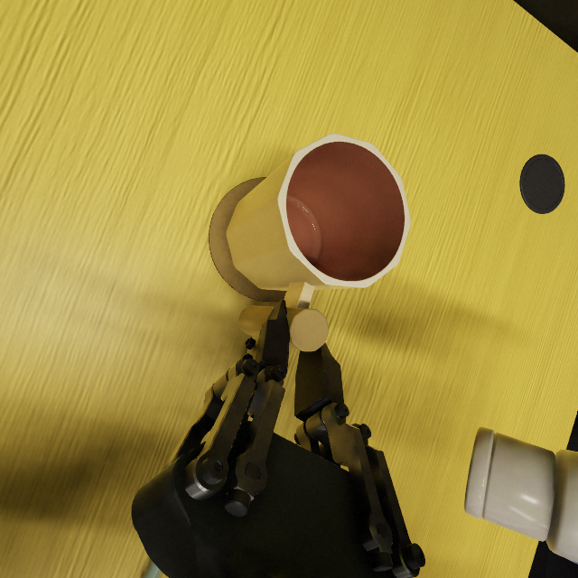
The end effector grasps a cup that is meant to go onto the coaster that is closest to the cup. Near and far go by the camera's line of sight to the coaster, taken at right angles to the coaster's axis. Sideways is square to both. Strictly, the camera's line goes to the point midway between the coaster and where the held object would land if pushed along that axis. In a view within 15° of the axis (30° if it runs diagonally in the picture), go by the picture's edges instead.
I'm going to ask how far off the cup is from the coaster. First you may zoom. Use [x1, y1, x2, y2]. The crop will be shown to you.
[150, 130, 390, 370]
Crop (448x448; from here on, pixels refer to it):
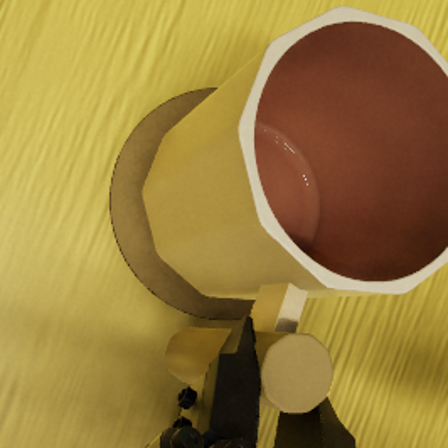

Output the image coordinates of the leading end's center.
(237, 204)

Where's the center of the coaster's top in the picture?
(228, 204)

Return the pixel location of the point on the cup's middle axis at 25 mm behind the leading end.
(261, 195)

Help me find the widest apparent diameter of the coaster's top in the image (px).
234

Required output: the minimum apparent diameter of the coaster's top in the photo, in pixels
222

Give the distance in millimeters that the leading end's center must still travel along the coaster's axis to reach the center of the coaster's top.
Can't tell exactly from this far: probably 3 to 34 mm. A closer look would settle it.

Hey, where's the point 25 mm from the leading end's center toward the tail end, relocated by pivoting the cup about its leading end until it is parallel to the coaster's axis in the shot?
(254, 198)

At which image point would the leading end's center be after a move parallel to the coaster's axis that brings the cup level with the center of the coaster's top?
(232, 206)

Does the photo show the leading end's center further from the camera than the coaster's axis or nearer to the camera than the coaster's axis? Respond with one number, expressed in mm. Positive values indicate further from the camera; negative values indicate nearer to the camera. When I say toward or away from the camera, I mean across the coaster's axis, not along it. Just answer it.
1.8

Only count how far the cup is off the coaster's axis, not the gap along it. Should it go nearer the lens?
Yes

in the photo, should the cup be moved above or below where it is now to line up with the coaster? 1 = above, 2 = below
1

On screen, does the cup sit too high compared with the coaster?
No

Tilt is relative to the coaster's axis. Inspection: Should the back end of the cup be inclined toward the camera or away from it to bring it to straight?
The back end should be inclined 8° toward the camera.

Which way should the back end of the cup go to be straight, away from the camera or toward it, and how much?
Toward the camera, 8 degrees.
